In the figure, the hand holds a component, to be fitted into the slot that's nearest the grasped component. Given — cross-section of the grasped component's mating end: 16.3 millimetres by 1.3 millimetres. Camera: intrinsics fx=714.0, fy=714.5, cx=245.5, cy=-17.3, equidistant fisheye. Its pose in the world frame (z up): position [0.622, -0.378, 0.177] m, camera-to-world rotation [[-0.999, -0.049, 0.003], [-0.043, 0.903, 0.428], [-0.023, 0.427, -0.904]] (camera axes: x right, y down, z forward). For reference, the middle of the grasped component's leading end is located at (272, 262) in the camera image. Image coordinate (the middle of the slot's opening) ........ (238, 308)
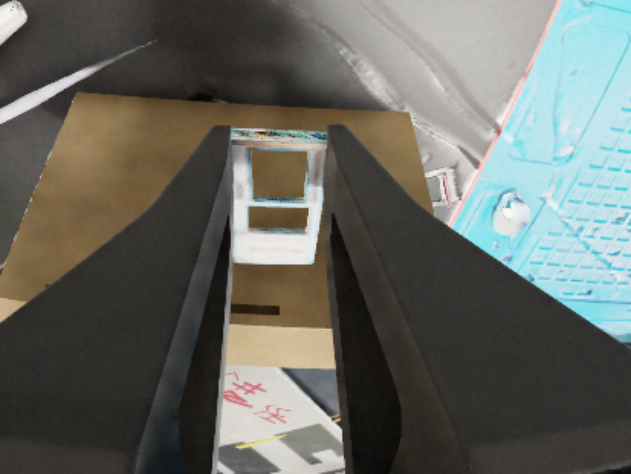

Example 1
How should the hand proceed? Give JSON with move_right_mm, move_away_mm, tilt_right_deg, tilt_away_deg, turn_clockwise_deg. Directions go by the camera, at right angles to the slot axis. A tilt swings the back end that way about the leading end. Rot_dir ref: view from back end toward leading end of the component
{"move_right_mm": -6.3, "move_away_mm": 0.5, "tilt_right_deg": 1, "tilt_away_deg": 9, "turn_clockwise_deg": 1}
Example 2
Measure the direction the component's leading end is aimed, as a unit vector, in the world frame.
[-0.02, 0.99, -0.16]
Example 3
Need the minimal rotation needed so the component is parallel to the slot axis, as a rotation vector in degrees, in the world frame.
[9, 0, -1]
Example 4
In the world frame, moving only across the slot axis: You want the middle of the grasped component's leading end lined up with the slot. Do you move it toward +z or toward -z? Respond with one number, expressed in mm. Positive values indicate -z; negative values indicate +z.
0.8
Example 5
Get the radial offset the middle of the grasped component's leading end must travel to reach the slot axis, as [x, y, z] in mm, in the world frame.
[6.2, 0.0, -0.8]
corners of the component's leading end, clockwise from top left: (233, 257), (312, 260), (312, 265), (232, 263)
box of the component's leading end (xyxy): [232, 257, 312, 265]
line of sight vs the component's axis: 33°
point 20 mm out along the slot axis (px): (242, 246)
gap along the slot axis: 16.5 mm
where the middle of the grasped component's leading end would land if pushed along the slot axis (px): (267, 312)
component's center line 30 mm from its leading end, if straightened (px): (284, 145)
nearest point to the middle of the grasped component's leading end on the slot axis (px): (241, 257)
